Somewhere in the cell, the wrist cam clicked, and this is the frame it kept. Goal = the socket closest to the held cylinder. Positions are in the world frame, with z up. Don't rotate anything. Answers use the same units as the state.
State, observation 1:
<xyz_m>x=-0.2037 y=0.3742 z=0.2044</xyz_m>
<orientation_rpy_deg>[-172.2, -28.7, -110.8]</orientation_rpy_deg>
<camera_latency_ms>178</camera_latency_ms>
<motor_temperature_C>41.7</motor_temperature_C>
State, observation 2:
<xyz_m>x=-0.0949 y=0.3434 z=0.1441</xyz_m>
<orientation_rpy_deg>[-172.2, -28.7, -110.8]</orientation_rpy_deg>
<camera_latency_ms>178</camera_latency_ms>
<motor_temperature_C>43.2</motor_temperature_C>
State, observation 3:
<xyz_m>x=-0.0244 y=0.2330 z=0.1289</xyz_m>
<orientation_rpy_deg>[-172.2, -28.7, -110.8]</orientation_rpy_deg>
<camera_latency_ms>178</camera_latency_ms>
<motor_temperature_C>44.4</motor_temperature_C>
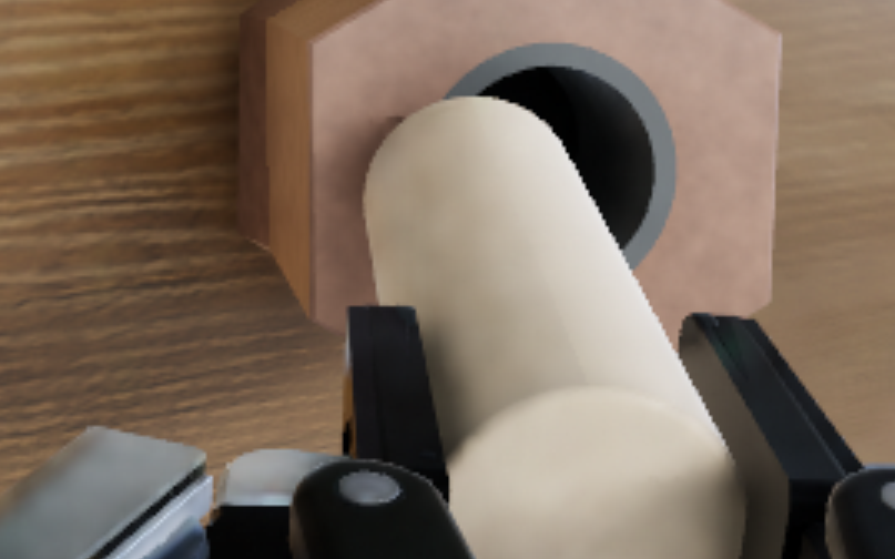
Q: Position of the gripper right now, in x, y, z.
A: x=-0.0244 y=0.2330 z=0.1289
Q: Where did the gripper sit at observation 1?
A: x=-0.2037 y=0.3742 z=0.2044
